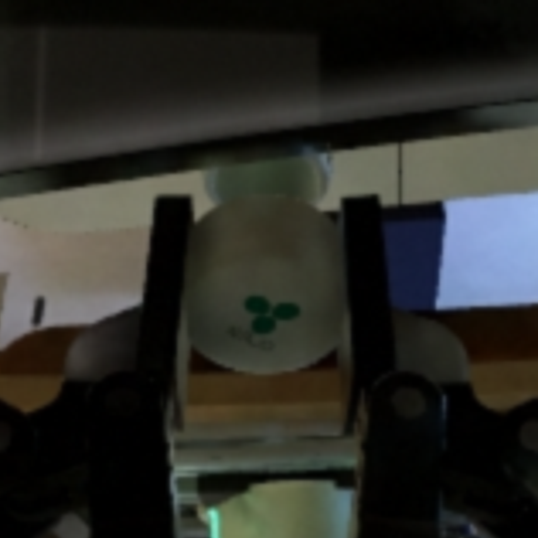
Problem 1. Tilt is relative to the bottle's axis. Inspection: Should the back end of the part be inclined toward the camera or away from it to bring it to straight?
The back end should be inclined 12.7° away from the camera.
